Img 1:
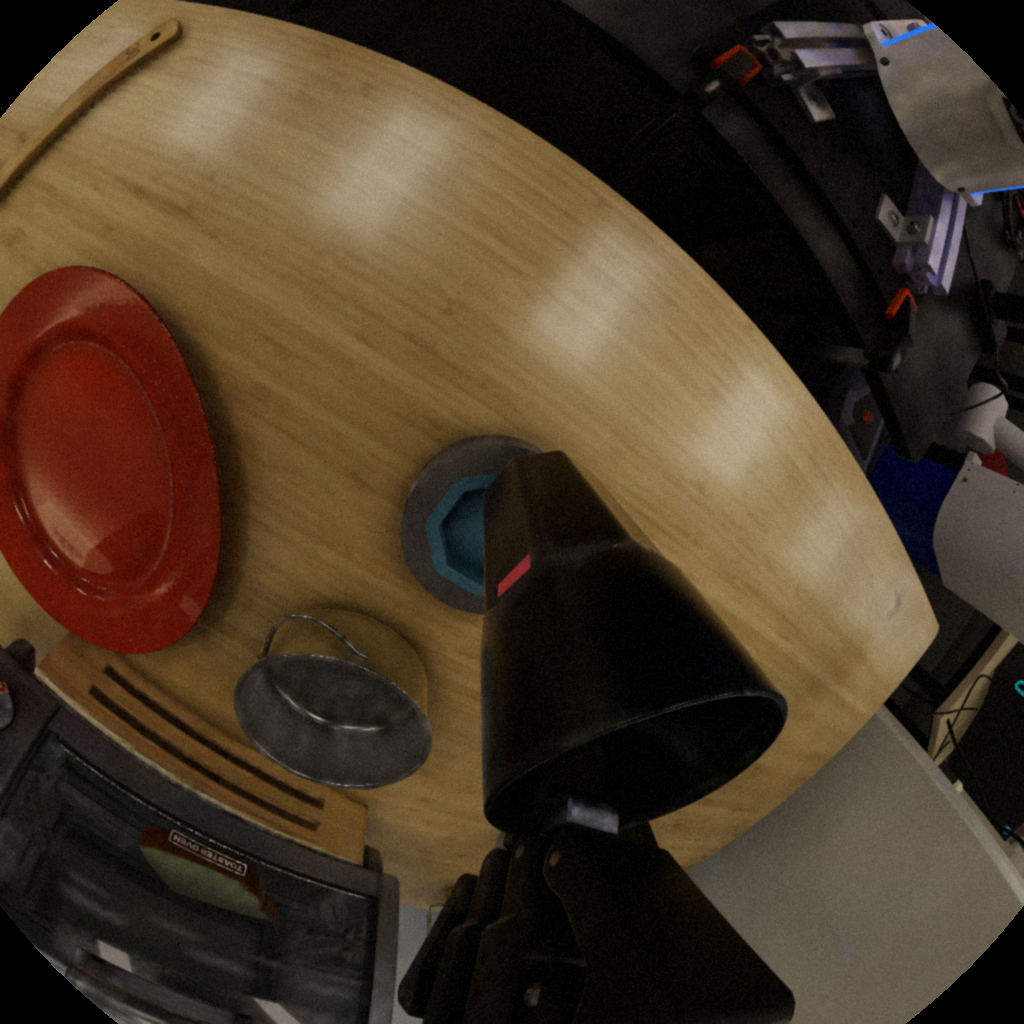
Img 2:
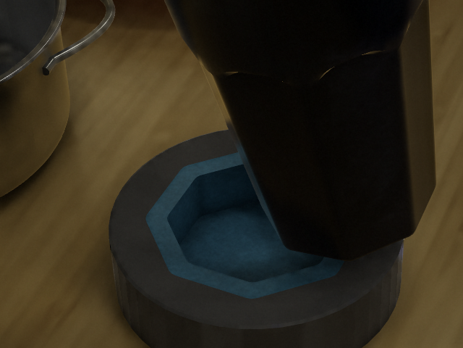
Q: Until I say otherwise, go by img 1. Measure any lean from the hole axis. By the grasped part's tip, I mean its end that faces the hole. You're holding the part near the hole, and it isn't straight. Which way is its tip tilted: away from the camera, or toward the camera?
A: toward
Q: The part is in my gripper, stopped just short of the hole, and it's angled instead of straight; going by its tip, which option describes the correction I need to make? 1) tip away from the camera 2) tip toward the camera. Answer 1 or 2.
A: 1
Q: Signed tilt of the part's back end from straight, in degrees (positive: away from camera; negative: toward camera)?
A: +11°
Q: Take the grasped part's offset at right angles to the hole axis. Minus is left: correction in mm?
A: -26.0 mm
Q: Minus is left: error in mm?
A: 26.0 mm
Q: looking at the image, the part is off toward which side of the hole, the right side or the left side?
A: the right side
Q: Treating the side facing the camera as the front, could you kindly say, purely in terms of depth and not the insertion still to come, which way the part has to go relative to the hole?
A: Toward the back
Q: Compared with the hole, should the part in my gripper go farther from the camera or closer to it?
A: It should go farther from the camera.
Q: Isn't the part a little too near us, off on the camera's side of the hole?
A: Yes
